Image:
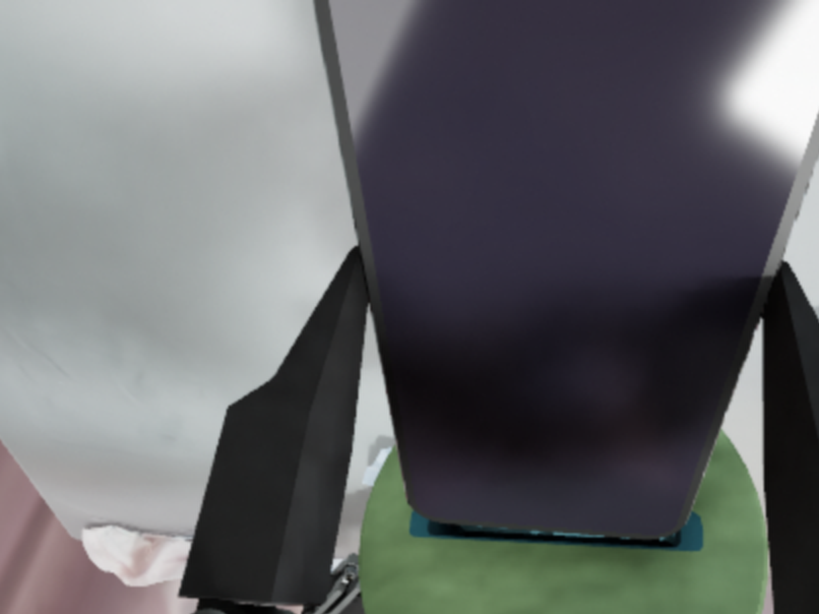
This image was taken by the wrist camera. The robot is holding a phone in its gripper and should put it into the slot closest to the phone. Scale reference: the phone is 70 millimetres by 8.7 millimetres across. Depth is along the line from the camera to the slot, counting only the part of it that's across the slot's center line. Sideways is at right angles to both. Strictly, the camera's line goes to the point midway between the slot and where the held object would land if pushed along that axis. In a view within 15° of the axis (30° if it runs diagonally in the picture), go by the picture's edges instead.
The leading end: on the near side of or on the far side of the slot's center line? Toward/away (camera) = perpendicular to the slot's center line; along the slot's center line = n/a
Near side
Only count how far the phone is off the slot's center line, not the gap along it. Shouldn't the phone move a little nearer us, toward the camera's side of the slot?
No
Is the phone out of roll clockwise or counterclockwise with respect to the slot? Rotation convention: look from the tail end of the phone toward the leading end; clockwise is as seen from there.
Counterclockwise
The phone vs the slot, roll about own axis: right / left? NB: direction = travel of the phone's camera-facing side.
Right
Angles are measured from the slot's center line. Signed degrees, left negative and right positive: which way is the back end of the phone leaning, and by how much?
+18°
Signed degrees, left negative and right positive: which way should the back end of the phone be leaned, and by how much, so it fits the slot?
-18°
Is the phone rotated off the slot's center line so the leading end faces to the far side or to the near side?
Near side
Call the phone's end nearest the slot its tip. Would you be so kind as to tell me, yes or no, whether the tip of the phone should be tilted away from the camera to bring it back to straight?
Yes
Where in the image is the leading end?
(543, 520)
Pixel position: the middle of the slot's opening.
(548, 524)
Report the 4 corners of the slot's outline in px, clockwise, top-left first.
(431, 503), (679, 512), (681, 547), (425, 535)
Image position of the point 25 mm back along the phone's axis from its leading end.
(547, 457)
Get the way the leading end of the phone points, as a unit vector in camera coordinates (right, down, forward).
[0.01, 0.75, 0.66]
